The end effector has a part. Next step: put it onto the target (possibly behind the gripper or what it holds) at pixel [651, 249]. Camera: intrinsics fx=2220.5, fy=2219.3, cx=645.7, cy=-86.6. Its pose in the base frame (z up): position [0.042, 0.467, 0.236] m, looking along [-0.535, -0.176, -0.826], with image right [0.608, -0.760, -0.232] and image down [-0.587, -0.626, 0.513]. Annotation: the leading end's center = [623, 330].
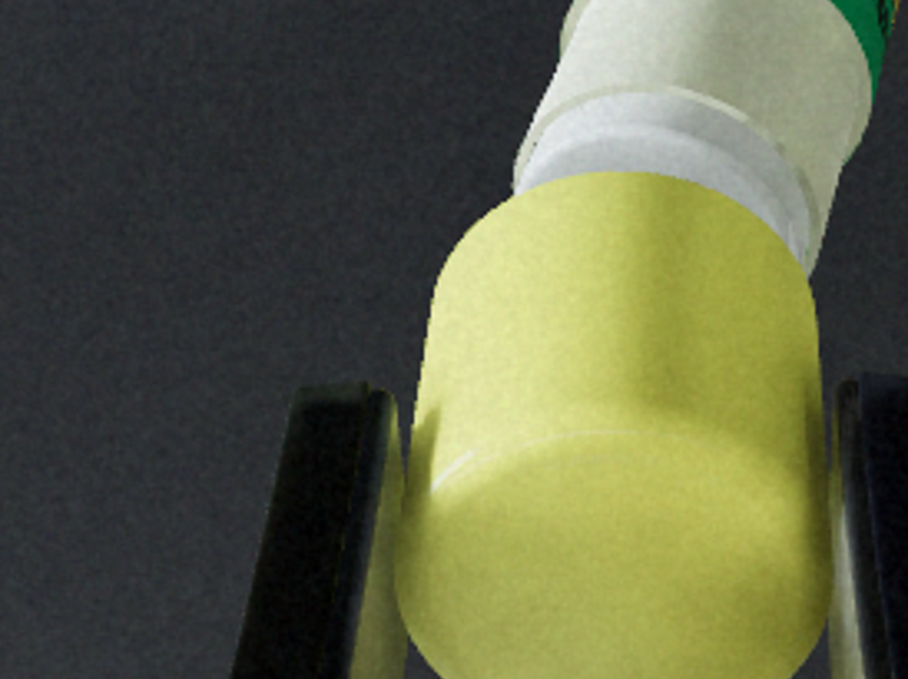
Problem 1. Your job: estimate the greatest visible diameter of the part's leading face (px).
384 px
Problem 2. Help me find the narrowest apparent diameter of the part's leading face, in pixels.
308 px
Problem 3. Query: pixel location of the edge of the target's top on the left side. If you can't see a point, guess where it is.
[511, 198]
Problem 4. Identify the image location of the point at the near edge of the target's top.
[691, 140]
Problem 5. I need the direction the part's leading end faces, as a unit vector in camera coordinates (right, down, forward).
[0.02, -0.46, 0.89]
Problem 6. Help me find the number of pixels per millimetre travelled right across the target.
12.0
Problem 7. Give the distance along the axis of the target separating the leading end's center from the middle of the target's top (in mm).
10 mm
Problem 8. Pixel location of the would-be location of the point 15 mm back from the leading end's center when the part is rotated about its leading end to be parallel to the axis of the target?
[575, 464]
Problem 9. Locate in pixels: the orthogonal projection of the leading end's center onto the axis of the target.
[622, 329]
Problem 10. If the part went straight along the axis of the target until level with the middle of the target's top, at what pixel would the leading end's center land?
[652, 250]
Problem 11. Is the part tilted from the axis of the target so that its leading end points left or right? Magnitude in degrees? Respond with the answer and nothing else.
Left, 10.8°
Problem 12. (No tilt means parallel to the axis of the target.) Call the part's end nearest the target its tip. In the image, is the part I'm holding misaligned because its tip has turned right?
No
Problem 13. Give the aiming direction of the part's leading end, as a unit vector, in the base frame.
[-0.20, 0.12, -0.97]
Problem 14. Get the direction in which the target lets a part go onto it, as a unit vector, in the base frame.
[0.00, 0.00, -1.00]
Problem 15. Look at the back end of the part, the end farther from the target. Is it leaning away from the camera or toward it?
Toward it
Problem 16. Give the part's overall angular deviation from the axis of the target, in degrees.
13.3°
